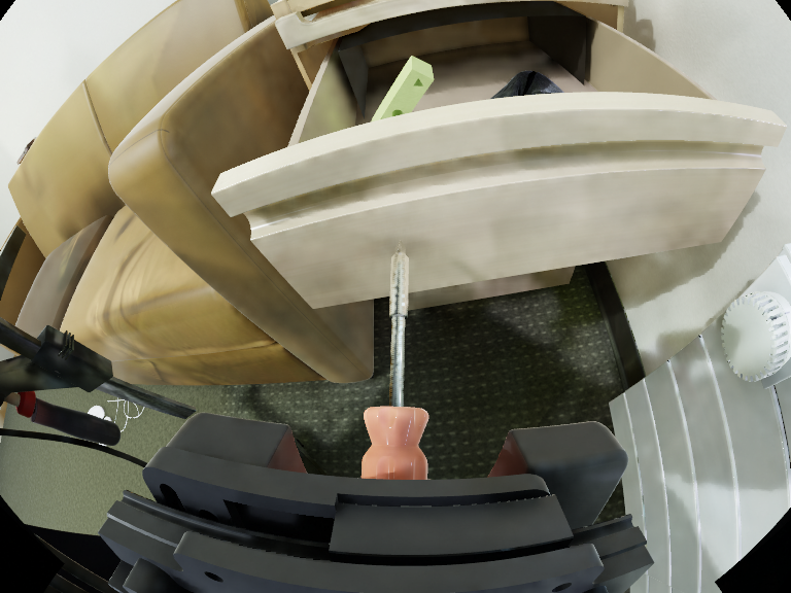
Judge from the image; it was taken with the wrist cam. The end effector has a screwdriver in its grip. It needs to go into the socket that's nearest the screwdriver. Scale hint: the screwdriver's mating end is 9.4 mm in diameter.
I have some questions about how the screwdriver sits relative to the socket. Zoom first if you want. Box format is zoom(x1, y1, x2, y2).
zoom(280, 40, 560, 320)
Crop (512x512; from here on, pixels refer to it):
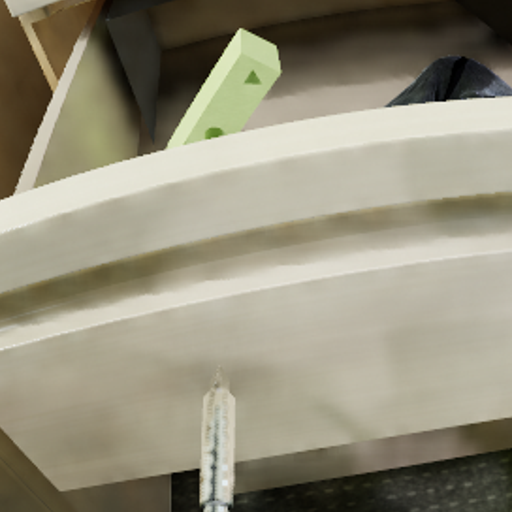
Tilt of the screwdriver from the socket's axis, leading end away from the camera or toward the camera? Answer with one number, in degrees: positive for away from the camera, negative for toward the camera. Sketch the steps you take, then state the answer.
Leading end at (219, 367)
30 mm back along its center line: (217, 454)
If it were straight, that would be at (217, 448)
The difference has a component of 6.4 px away from the camera
At about 1.87 px/mm, that's 6.4 / 1.87 = 3.4 mm
Its back end leans asin(3.4 / 30) = 7° that way, so its leading end points toward the camera
Final answer: -7
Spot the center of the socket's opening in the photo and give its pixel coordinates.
(214, 136)
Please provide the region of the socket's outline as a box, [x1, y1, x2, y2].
[203, 127, 225, 144]
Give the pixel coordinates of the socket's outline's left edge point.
(203, 135)
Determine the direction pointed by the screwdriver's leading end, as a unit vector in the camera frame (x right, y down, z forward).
[0.03, -0.91, 0.41]
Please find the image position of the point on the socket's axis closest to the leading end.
(203, 367)
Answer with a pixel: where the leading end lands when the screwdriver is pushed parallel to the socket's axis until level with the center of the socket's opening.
(225, 135)
